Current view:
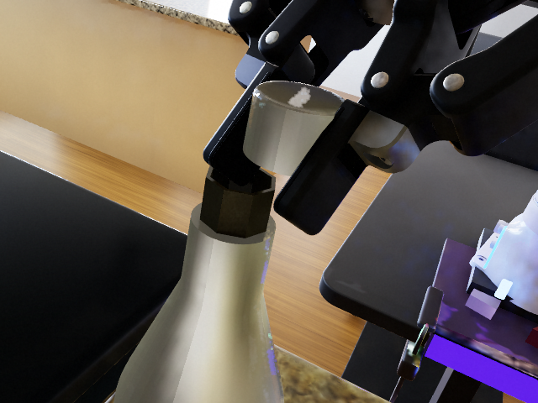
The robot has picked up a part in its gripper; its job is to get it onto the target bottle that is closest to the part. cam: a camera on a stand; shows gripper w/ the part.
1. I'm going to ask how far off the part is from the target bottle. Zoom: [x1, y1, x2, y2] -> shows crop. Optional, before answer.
[190, 50, 420, 280]
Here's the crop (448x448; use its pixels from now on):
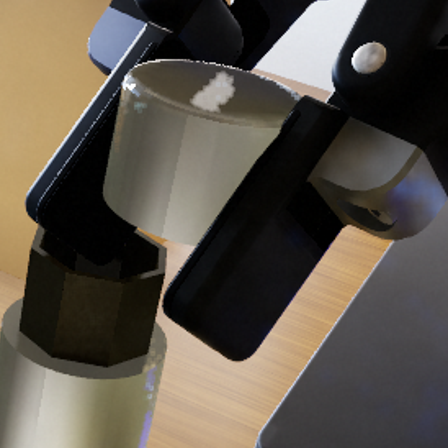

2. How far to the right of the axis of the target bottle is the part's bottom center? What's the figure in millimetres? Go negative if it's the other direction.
+14.3

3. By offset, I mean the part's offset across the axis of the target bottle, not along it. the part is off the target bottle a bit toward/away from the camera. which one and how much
toward, 6.2 mm

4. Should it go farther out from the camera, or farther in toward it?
Farther out from the camera, 6.2 mm.
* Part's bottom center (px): (195, 205)
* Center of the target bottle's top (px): (100, 247)
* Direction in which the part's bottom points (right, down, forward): [-0.18, 0.86, 0.48]
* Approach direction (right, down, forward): [-0.19, 0.86, 0.47]
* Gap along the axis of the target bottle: 13.9 mm
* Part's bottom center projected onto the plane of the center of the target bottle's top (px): (178, 280)
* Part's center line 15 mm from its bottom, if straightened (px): (215, 118)
